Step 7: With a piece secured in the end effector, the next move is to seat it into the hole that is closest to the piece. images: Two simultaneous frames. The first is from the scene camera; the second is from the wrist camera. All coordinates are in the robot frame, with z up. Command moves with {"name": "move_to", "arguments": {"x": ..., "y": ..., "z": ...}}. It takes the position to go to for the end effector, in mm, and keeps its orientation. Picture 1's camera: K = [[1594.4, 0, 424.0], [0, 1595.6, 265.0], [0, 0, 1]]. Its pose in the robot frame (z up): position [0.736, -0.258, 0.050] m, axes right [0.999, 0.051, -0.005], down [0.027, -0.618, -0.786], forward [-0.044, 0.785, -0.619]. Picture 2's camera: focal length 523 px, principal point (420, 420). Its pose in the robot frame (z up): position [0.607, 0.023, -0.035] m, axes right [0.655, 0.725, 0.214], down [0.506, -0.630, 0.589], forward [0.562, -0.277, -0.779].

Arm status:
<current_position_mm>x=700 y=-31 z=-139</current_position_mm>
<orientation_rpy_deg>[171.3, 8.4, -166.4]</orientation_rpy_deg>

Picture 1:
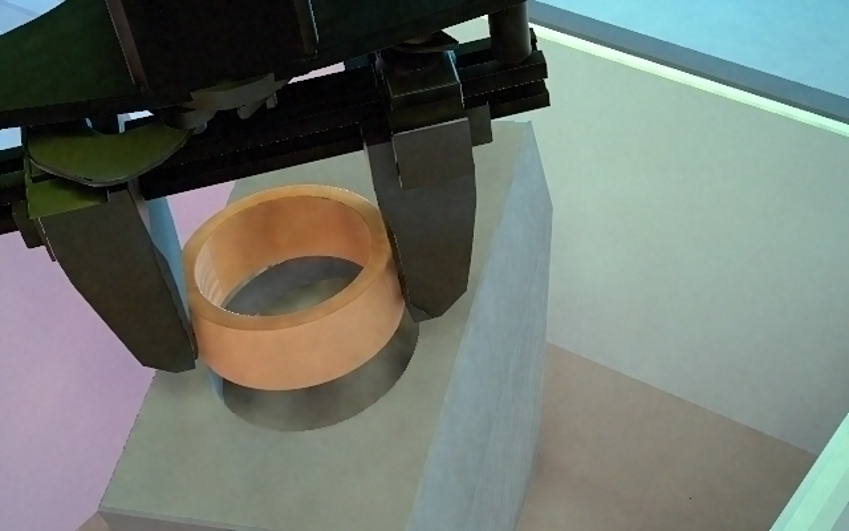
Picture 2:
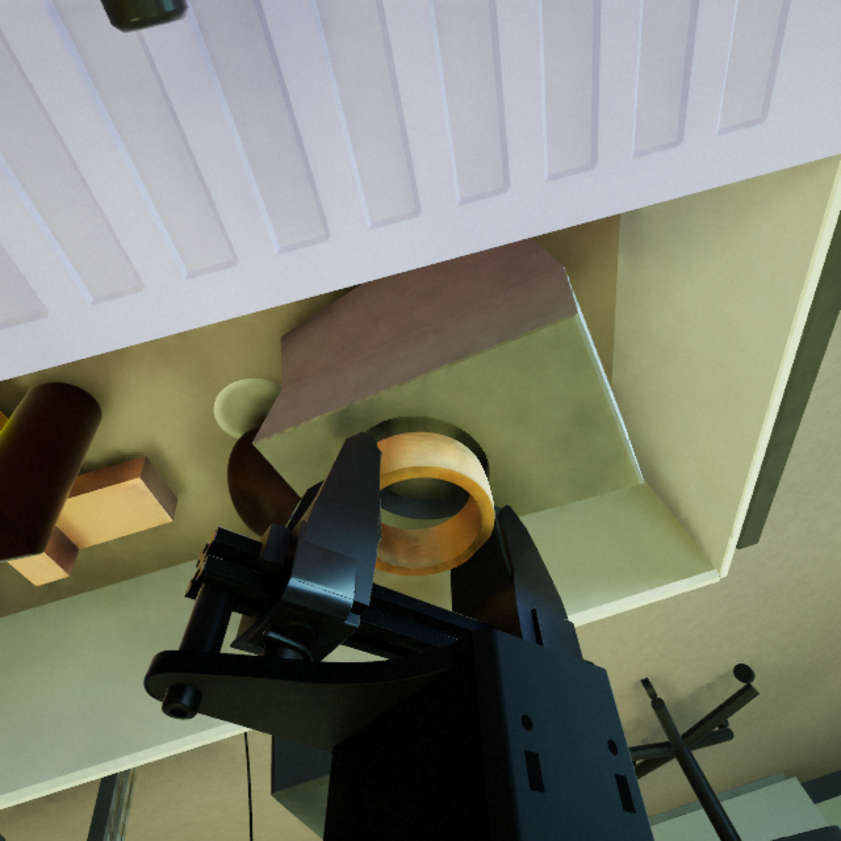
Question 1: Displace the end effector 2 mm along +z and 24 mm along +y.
{"name": "move_to", "arguments": {"x": 700, "y": -7, "z": -137}}

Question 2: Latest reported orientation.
[171.3, 8.4, -166.4]

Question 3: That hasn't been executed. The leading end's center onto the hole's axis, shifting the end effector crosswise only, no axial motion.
{"name": "move_to", "arguments": {"x": 700, "y": -31, "z": -139}}
